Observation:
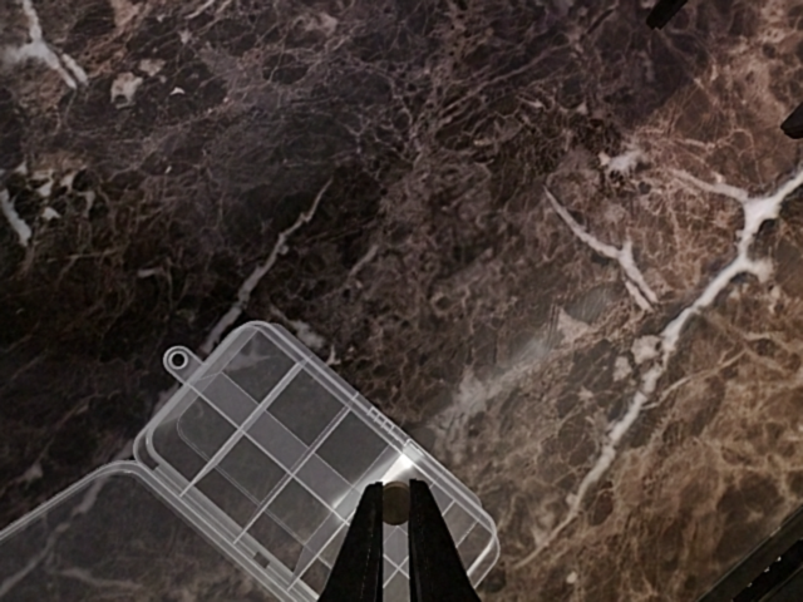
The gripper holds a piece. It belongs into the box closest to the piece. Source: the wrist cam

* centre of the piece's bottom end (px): (395, 496)
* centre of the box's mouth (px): (347, 464)
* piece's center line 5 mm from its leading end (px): (395, 507)
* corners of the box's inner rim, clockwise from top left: (350, 409), (401, 454), (345, 520), (293, 475)
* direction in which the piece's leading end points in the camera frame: [-0.03, 0.04, 1.00]
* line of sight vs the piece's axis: 32.6°
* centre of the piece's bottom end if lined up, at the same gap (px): (343, 479)
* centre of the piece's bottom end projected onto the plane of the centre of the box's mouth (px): (395, 480)

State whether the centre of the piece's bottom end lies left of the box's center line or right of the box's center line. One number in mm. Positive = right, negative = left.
18

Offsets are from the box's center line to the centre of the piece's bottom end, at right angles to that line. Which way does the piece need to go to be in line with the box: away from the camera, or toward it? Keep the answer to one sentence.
It needs to go toward the camera.

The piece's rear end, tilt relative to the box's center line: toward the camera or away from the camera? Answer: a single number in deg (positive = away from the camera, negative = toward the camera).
-0.3
